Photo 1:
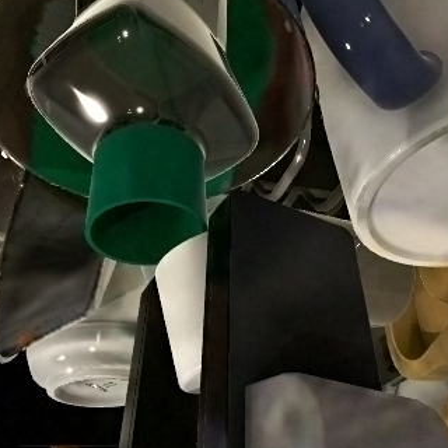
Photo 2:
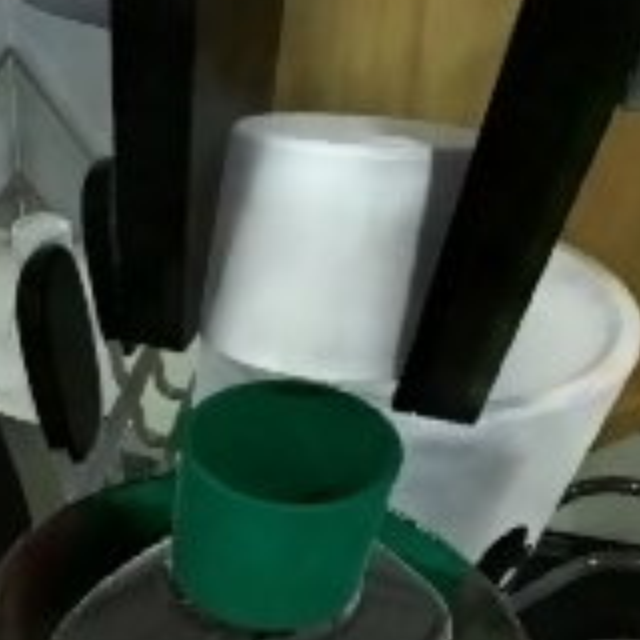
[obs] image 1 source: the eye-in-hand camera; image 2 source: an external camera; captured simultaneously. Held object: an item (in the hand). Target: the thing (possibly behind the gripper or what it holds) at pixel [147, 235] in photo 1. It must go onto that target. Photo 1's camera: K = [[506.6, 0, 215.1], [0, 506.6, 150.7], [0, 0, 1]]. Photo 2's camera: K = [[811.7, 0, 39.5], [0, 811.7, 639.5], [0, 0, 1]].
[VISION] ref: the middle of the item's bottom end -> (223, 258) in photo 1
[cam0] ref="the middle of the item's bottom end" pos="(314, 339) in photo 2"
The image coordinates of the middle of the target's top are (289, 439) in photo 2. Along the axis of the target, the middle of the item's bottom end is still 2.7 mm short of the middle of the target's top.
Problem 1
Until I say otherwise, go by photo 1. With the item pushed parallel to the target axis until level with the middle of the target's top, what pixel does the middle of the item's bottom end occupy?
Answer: (222, 244)

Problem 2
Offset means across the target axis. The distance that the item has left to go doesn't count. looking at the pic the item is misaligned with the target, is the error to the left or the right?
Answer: to the right

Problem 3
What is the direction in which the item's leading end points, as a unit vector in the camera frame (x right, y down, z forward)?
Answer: [-0.26, -0.78, 0.57]

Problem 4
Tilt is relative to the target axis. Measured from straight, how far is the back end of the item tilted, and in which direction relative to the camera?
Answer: 5°, away from the camera

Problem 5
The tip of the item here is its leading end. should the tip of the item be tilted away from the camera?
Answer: yes

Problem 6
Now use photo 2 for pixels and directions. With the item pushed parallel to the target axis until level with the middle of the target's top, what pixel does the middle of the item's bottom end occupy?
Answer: (309, 364)

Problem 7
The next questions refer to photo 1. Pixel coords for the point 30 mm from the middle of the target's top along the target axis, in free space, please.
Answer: (139, 439)

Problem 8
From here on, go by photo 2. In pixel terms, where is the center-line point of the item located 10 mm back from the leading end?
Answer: (341, 230)

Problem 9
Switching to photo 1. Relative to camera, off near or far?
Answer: Far

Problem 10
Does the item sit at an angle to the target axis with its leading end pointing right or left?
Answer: Left

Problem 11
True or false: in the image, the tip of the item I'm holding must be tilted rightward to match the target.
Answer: True

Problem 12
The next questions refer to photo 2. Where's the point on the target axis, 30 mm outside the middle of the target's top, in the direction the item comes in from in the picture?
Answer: (372, 58)
